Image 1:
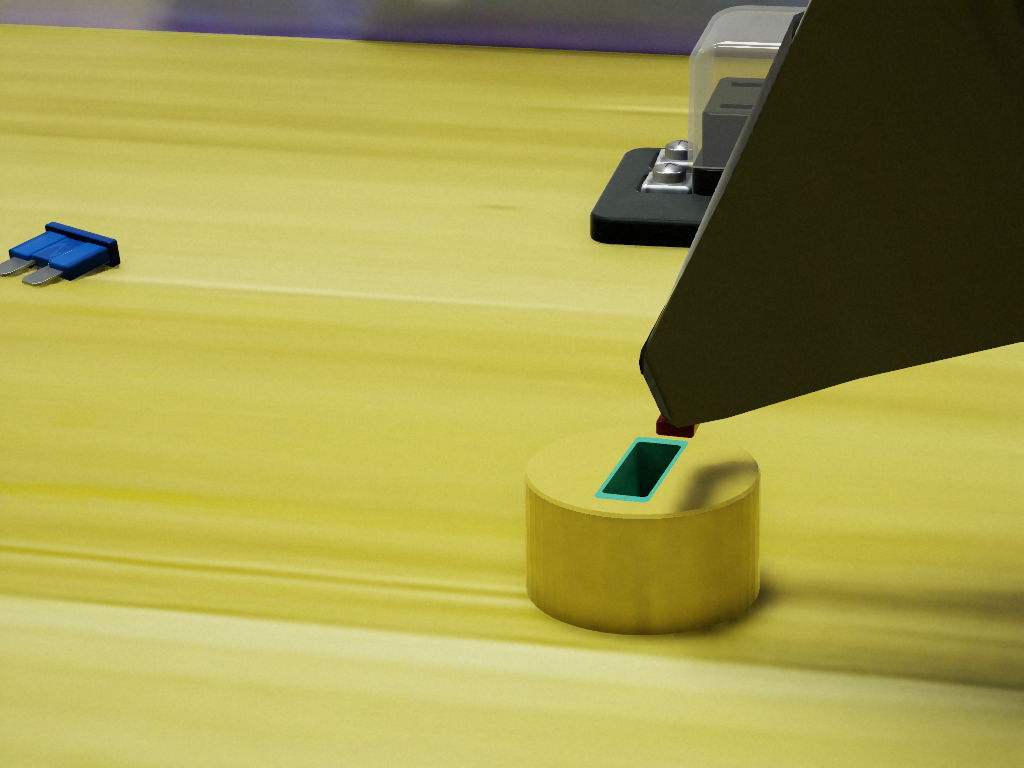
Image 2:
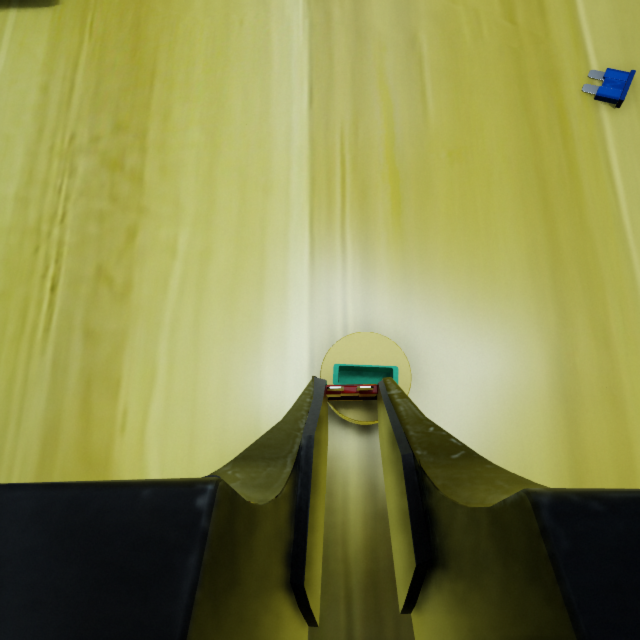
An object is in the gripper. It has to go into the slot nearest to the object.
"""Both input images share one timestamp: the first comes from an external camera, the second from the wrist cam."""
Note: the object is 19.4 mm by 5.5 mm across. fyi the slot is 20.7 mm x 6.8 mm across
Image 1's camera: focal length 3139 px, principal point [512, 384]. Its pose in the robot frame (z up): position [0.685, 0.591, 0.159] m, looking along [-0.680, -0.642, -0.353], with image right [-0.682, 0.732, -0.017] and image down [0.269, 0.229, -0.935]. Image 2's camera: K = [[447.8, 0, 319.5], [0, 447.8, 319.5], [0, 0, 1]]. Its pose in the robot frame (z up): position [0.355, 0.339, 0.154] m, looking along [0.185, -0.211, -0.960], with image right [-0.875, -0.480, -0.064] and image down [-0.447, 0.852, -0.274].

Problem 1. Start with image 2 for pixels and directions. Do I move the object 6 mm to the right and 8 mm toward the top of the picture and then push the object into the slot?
No. Turn the object 3° clockwise, as seen from its rear end. Then make that move, and guide it straight in.
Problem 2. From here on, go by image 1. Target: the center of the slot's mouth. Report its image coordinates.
[642, 468]
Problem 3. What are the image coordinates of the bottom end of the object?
[686, 413]
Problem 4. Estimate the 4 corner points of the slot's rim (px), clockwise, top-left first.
[638, 441], [682, 445], [646, 497], [600, 492]
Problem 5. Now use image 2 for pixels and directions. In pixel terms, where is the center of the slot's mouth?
[365, 375]
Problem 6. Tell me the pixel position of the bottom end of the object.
[349, 392]
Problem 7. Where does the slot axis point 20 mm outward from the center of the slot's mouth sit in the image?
[367, 366]
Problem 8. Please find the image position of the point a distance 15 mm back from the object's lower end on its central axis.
[350, 388]
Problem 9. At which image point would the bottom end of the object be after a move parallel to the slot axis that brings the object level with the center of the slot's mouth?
[349, 396]
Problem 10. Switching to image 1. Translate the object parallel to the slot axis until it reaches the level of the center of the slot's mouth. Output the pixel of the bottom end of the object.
[686, 489]
